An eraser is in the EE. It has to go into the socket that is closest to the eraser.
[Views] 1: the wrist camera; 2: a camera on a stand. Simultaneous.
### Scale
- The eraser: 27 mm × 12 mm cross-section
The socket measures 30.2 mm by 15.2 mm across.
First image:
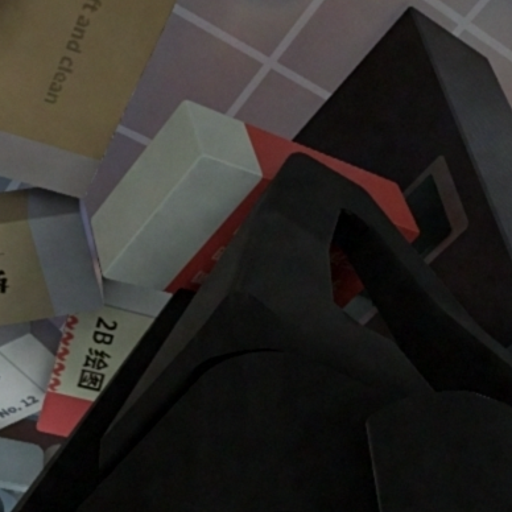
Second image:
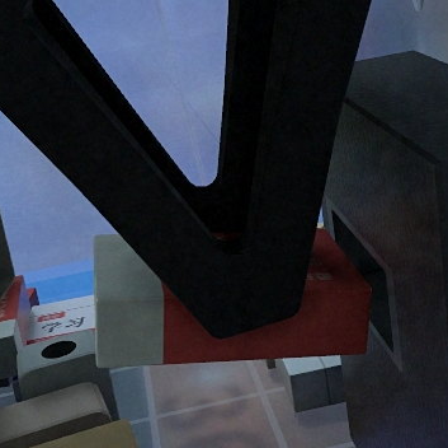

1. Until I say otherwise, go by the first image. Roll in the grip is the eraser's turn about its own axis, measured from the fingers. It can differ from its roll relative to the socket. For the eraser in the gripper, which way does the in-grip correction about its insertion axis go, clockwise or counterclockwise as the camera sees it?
counterclockwise
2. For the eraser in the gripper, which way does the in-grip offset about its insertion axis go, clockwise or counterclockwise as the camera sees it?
clockwise
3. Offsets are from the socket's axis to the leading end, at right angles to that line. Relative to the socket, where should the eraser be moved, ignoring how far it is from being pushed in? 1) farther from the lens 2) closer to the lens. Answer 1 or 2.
2
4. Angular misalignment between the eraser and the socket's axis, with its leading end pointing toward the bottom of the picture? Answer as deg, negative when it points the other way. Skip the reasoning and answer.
-6
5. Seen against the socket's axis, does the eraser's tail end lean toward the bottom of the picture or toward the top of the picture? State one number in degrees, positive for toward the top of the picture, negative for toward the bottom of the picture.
-6
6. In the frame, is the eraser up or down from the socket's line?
It's down from the line in the frame.
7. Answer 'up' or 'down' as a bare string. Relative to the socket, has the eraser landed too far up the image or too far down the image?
down
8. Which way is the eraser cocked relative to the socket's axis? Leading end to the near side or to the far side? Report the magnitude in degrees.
9° to the far side
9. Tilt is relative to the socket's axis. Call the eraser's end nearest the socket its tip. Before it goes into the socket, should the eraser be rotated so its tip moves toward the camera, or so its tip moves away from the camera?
It should be rotated so its tip moves toward the camera.
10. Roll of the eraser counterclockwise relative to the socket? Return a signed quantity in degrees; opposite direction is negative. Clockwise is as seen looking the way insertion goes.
0
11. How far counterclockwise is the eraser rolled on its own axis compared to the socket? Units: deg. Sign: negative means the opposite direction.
0
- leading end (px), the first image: [359, 257]
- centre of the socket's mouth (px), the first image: [383, 257]
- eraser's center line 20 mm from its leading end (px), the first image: [270, 229]
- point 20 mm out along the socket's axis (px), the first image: [293, 213]
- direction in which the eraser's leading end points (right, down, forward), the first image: [0.71, 0.21, 0.68]
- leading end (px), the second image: [345, 286]
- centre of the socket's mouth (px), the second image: [360, 275]
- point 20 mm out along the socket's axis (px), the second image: [252, 298]
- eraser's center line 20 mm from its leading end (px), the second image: [233, 290]
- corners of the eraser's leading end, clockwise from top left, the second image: [325, 226], [373, 288], [368, 355], [321, 284]
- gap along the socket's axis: 4 mm
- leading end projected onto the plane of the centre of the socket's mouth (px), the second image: [364, 281]
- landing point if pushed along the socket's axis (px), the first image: [375, 265]
